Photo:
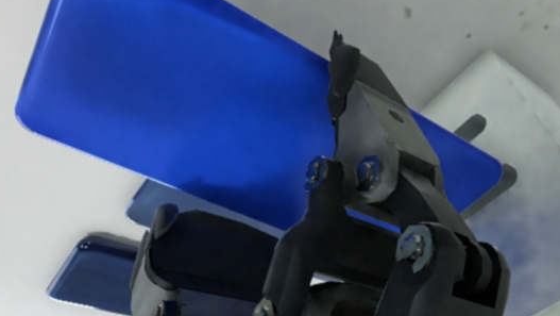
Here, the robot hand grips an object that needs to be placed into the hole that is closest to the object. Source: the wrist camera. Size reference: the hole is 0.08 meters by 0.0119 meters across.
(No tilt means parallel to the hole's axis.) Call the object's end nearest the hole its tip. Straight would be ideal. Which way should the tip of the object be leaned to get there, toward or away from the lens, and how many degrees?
Away from the lens, 6°

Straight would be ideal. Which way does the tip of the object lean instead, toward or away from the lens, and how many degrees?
Toward the lens, 6°

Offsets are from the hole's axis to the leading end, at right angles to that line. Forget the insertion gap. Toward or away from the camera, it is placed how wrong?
Too much toward the camera

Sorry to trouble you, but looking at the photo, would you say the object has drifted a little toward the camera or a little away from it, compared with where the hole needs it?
toward

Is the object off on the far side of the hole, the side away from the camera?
No
